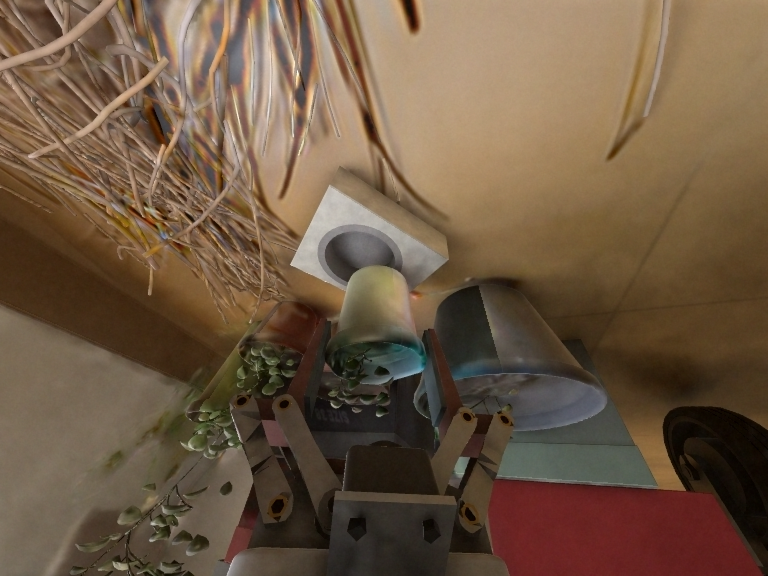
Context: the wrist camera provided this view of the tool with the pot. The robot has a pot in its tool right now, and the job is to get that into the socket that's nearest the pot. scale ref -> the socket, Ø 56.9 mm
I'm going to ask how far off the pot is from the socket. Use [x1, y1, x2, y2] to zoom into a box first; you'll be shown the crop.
[200, 180, 480, 460]
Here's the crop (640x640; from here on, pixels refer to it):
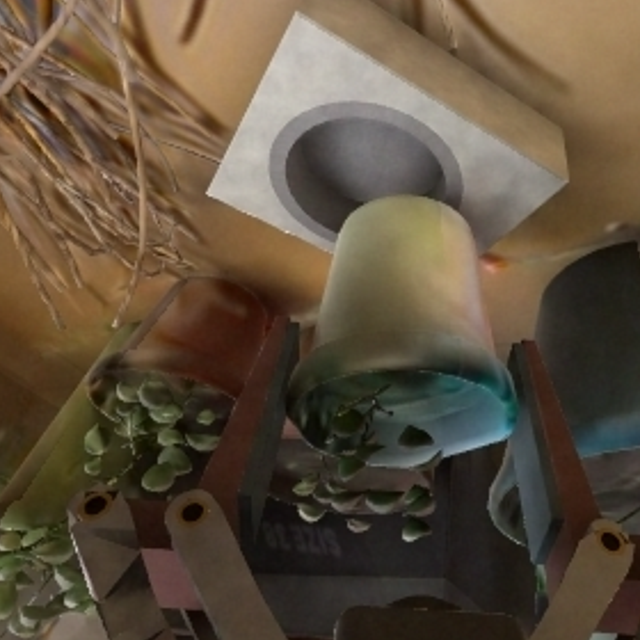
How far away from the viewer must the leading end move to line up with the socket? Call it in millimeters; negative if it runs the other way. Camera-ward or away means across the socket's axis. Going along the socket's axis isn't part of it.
-19
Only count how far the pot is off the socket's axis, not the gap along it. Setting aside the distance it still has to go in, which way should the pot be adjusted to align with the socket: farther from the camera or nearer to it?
Nearer
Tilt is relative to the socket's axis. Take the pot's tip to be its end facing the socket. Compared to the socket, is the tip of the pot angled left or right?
Left.
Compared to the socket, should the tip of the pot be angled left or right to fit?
Right.
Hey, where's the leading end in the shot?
x=406, y=239
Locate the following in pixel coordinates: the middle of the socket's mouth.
x=365, y=185
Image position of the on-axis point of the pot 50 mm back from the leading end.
x=403, y=356
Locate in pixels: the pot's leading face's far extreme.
x=397, y=279
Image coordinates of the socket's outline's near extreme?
x=375, y=119
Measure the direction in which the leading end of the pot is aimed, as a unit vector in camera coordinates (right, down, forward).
[0.00, -0.74, 0.67]
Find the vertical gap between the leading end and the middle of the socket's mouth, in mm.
4 mm
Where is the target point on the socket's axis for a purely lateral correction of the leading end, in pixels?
x=363, y=193
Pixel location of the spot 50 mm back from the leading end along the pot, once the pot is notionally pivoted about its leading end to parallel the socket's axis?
x=389, y=355
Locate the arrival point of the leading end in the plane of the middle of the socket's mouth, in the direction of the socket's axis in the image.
x=407, y=232
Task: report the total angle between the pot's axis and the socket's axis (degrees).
5°
